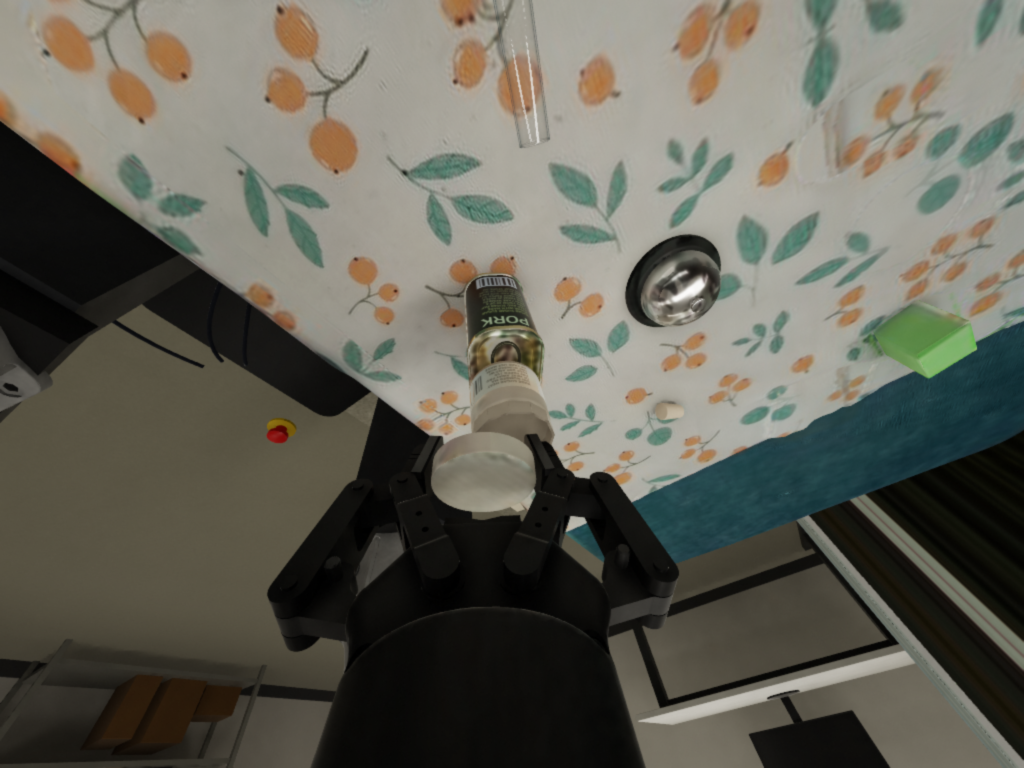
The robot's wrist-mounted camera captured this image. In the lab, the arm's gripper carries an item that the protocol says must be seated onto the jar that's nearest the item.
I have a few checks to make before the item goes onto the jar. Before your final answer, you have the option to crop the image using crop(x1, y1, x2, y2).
crop(370, 360, 590, 580)
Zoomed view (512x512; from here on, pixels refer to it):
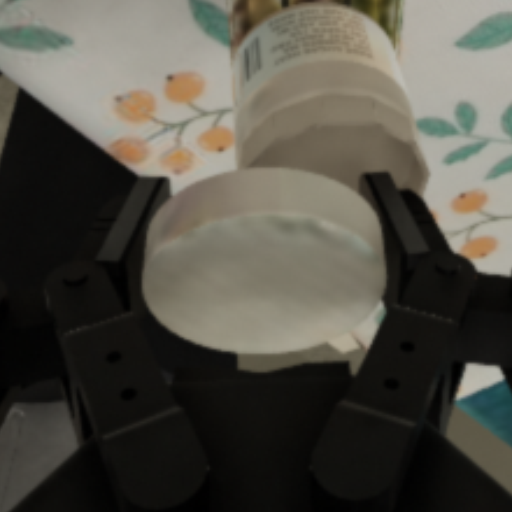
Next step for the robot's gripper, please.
Swing the item's back end 3.9° right, pivoting on its leading end. Move the item 0.0184 m right and 0.0012 m away from the camera. Then slide it straight on.
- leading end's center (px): [265, 244]
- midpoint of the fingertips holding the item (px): [265, 207]
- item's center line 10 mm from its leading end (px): [265, 281]
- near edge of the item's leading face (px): [251, 167]
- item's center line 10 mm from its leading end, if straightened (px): [268, 280]
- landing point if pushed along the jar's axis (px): [261, 196]
